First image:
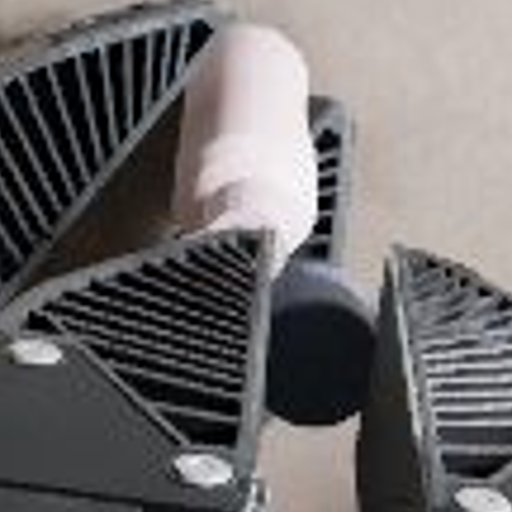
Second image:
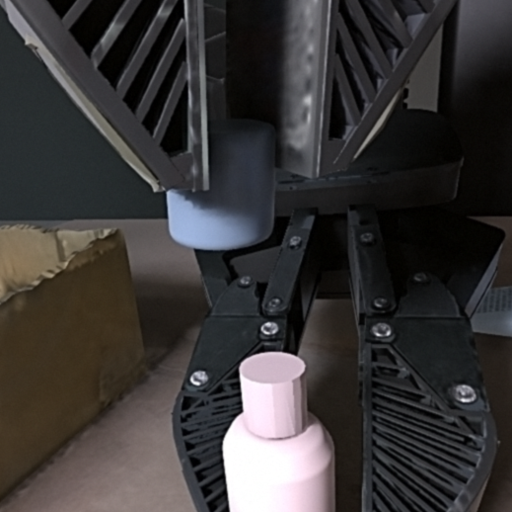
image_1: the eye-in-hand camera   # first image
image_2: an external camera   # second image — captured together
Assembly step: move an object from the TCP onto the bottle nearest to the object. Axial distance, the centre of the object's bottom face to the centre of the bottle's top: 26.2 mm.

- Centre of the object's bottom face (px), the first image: (313, 323)
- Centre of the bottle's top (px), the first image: (244, 250)
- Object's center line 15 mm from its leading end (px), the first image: (315, 368)
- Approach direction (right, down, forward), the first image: [-0.04, -0.34, 0.94]
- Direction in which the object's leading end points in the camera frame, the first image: [-0.02, -0.22, 0.98]
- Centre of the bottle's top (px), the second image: (271, 366)
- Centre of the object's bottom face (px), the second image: (220, 233)
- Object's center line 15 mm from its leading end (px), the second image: (218, 126)
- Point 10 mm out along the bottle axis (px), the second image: (268, 315)
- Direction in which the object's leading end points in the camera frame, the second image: [0.07, 0.87, 0.48]
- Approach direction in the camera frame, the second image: [0.14, 0.92, 0.37]
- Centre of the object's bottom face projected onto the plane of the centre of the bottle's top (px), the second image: (235, 386)
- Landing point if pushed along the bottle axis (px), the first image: (307, 235)

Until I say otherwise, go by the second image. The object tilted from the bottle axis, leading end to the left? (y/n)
Yes

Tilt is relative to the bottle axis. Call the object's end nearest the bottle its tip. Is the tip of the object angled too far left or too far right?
Too far left

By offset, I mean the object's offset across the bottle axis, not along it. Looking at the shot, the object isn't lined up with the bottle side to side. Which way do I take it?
Right

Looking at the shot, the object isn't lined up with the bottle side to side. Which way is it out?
Left

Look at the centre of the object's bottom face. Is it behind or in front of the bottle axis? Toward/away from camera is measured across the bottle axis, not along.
In front

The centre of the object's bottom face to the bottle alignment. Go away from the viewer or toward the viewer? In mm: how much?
Away, 6.0 mm

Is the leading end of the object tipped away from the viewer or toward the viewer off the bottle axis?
Away

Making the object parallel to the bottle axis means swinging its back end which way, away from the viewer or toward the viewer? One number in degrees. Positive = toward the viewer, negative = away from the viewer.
-6

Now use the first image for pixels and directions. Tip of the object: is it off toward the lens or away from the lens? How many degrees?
Away from the lens, 7°

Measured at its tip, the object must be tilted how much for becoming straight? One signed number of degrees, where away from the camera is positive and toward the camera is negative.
-7°

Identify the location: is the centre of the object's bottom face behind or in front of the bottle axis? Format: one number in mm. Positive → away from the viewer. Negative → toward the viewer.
-1.9

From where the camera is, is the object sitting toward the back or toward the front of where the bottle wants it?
front
